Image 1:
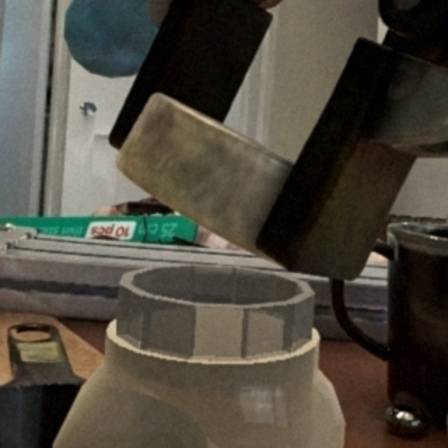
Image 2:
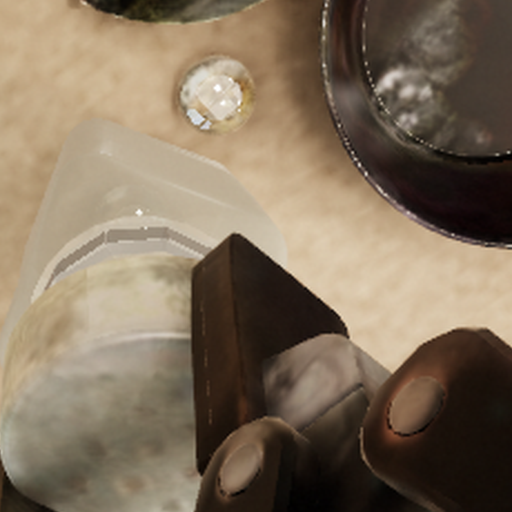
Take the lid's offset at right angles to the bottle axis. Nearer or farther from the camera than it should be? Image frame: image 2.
nearer

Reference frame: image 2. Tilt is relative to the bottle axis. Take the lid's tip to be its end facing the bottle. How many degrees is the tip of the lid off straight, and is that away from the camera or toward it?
26°, toward the camera

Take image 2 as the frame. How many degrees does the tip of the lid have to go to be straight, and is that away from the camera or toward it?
26°, away from the camera
